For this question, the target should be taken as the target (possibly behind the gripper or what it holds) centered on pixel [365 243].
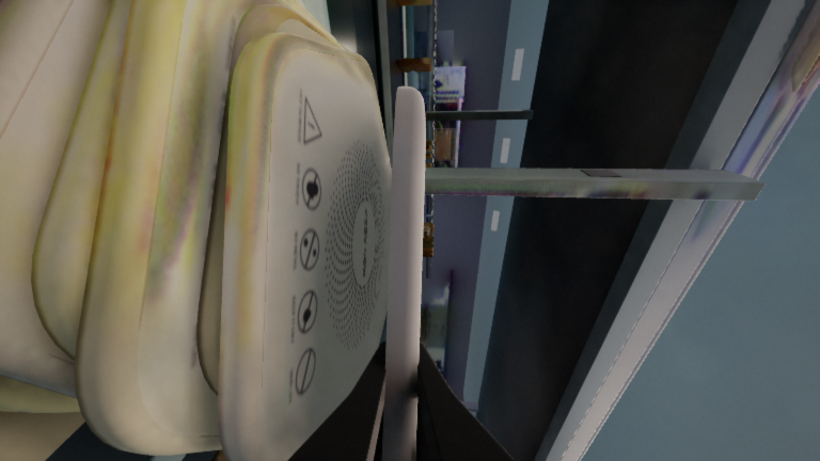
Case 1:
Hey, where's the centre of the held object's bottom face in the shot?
(395, 269)
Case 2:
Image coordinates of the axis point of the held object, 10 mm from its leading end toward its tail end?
(409, 270)
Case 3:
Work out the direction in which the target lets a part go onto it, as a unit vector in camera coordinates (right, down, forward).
[-0.99, -0.03, 0.10]
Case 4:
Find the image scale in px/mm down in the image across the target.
1.4
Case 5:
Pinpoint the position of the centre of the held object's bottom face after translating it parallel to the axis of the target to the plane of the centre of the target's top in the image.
(366, 268)
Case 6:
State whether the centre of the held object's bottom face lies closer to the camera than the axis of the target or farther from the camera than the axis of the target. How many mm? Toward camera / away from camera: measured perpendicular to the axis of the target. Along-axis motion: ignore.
Unclear from this view: probably between 2.0 mm farther and 15.0 mm farther. I'd look again from closer, or from another side.
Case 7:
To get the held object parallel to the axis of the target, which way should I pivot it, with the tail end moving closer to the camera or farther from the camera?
closer
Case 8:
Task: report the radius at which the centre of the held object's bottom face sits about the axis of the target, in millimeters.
19.8 mm
